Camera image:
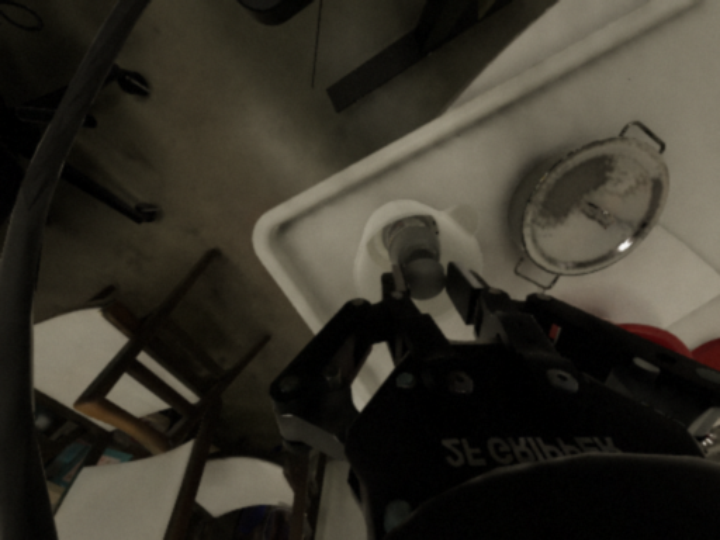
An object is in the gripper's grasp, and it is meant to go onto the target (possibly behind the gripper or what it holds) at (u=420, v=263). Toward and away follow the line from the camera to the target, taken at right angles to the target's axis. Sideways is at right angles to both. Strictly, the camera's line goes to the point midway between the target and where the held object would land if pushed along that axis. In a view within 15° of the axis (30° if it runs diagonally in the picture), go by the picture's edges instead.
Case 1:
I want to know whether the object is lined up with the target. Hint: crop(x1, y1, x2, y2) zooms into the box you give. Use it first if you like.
crop(320, 200, 470, 350)
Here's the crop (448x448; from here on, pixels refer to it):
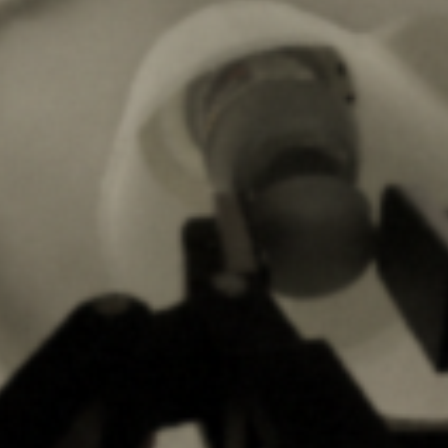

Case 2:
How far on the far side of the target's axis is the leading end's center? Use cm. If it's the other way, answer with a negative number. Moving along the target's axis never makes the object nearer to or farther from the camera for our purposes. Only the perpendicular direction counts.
0.46

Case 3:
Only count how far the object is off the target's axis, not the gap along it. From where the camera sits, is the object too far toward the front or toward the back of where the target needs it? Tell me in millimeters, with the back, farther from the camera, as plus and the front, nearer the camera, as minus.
+4.6 mm

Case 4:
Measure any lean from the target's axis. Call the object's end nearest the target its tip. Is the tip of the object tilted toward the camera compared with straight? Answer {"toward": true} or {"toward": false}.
{"toward": true}

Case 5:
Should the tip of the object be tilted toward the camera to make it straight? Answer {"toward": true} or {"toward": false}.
{"toward": false}
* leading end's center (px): (303, 229)
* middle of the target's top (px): (301, 189)
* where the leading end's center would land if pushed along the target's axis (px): (295, 211)
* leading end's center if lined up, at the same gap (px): (310, 205)
